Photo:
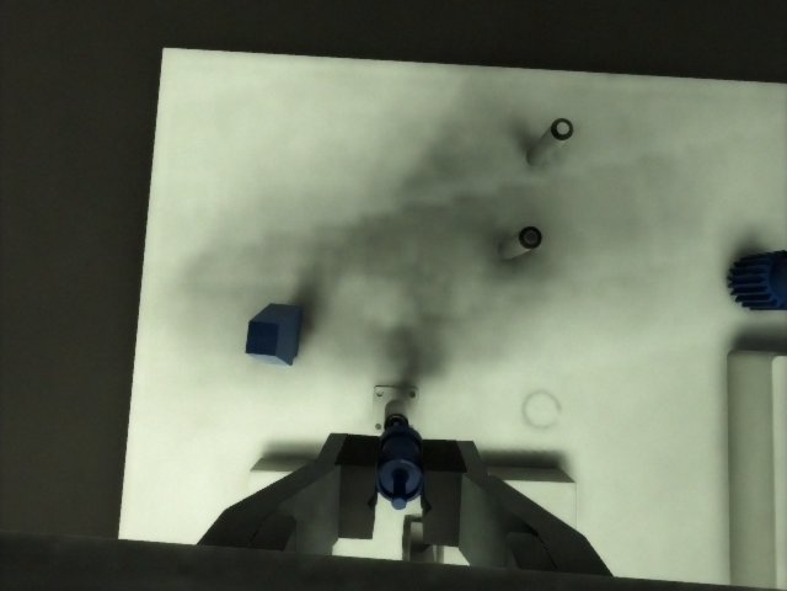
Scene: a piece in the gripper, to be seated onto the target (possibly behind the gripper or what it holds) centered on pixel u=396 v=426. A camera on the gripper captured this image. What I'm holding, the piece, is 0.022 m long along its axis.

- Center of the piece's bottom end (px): (400,445)
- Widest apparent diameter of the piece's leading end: 46 px
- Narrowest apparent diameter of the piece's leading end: 42 px
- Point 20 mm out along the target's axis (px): (398,458)
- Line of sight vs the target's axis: 22°
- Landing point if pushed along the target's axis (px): (400,442)
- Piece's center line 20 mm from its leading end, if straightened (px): (404,483)
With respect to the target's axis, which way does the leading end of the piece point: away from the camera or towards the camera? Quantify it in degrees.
Towards, 9°
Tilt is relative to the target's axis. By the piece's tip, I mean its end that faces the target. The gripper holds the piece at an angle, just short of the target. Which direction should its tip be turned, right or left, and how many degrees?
Left, 4 degrees
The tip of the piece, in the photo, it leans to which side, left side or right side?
right
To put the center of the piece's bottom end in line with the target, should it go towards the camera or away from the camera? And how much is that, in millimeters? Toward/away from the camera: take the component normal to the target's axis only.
Towards, 5.1 mm
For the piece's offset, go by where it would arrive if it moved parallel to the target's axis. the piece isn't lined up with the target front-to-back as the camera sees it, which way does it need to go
forward, toward the camera
